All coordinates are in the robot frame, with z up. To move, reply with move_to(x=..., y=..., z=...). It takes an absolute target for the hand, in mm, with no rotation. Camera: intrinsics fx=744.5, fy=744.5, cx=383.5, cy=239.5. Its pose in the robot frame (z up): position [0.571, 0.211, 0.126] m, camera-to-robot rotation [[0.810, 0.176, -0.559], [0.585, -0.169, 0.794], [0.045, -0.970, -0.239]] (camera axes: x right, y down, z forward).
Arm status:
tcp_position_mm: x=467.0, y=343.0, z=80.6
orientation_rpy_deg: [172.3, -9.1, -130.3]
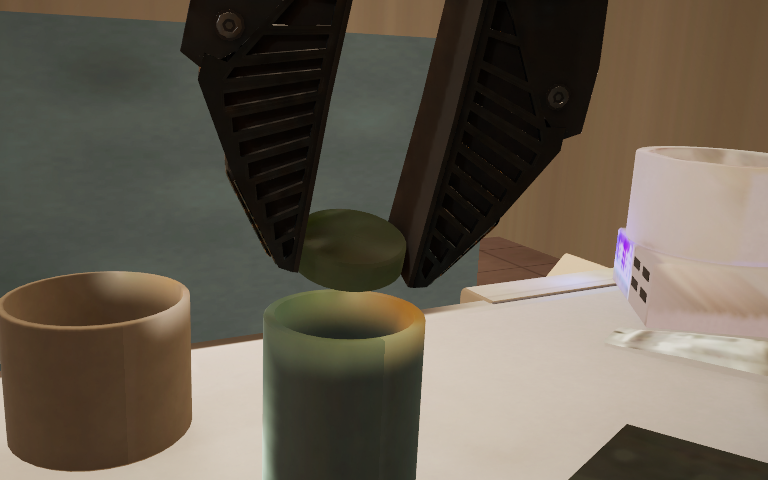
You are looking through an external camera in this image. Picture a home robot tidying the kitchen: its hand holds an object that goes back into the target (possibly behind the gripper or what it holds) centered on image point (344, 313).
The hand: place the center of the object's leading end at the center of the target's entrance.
move_to(x=467.1, y=342.9, z=67.8)
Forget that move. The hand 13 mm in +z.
move_to(x=467.0, y=343.0, z=93.6)
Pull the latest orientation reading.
[172.3, -9.1, -130.3]
